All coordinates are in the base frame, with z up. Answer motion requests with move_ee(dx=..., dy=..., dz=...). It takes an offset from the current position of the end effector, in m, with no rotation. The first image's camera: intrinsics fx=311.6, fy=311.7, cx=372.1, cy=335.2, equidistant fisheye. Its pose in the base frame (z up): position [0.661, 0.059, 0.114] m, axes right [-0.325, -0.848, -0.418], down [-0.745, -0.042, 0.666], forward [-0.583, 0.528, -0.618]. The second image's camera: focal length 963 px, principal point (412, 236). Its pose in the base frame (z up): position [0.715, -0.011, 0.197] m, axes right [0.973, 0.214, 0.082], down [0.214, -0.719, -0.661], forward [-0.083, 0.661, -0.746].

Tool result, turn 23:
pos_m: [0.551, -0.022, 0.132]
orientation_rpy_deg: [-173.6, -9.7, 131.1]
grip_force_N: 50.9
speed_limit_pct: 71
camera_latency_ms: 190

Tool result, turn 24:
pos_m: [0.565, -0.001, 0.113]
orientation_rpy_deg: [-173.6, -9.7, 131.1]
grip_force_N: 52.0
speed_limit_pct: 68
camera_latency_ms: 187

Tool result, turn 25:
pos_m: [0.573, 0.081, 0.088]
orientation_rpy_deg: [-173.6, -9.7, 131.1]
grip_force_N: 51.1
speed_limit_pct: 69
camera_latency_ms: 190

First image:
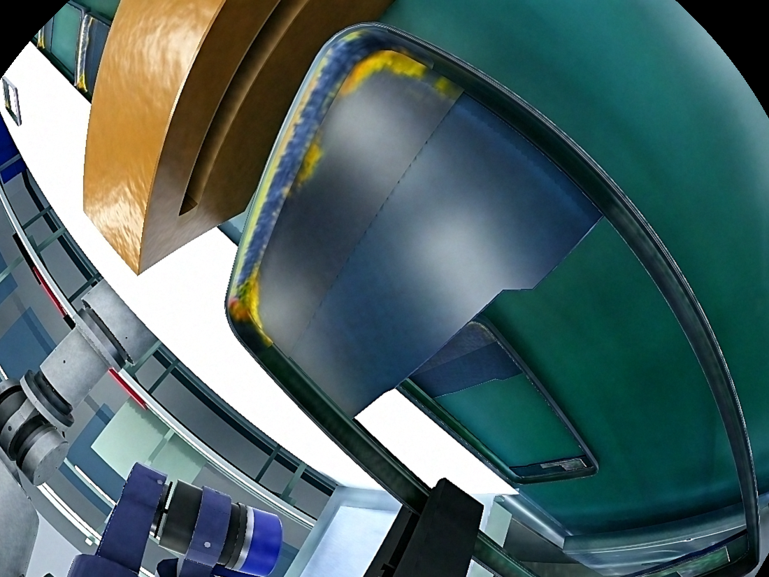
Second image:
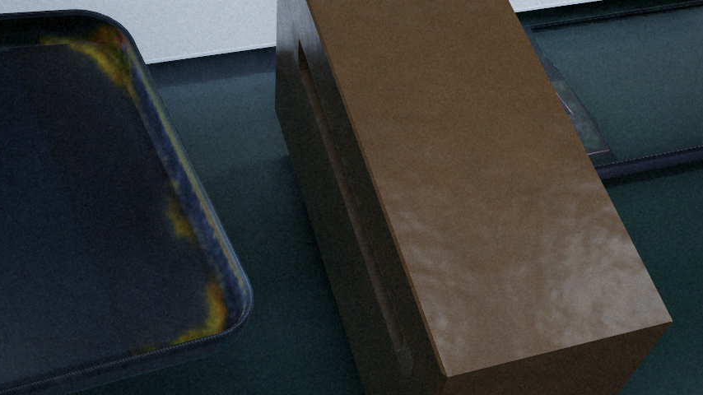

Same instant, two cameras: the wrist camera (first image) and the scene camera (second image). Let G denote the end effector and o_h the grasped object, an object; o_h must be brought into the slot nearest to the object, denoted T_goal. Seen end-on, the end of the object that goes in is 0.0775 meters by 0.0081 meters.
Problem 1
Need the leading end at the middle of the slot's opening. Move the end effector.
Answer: move_ee(dx=0.026, dy=0.020, dz=-0.018)
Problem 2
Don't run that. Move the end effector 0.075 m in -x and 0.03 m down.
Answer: move_ee(dx=-0.075, dy=0.000, dz=-0.030)
